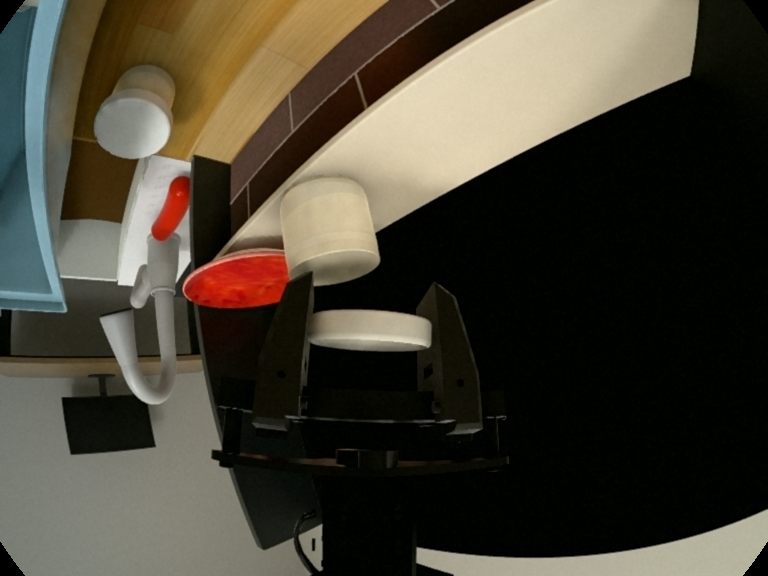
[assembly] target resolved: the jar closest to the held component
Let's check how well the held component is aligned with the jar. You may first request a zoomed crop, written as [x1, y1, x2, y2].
[230, 160, 450, 380]
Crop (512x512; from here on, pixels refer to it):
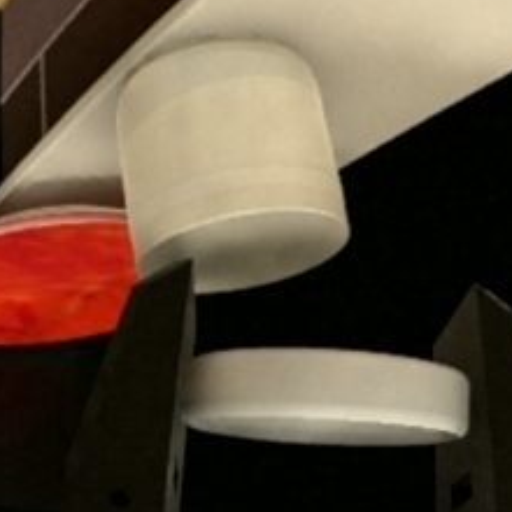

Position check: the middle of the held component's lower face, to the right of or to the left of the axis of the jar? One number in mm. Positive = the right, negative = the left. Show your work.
Leading end at (325, 378), jar at (244, 256)
Gap along the axis ≈ 26.4 mm
Pushed straight on, it lands at (291, 224)
Its miss has a component of 52.9 px to the right
Scale that way ≈ 5.75 px/mm
Offset = 52.9 / 5.75 = 9.2 mm
=> +9.2

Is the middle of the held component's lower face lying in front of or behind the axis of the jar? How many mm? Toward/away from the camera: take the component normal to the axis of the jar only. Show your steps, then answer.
Leading end at (325, 378), jar at (244, 256)
Gap along the axis ≈ 26.4 mm
Pushed straight on, it lands at (291, 224)
Its miss has a component of 22.1 px toward the viewer
Scale that way ≈ 1.98 px/mm
Offset = 22.1 / 1.98 = 11.2 mm
=> 11.2 mm in front

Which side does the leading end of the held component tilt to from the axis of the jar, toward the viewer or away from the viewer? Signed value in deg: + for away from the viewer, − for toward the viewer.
0

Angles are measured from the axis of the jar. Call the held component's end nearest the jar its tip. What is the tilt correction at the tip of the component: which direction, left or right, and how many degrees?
Left, 15°

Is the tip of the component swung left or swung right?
It's swung right.
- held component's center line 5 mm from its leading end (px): (323, 409)
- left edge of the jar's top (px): (138, 278)
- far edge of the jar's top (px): (253, 287)
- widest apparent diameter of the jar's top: 216 px
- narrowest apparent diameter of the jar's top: 72 px
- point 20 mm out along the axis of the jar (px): (265, 363)
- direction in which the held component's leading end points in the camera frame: [0.04, -0.96, 0.27]
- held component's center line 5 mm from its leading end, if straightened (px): (332, 408)
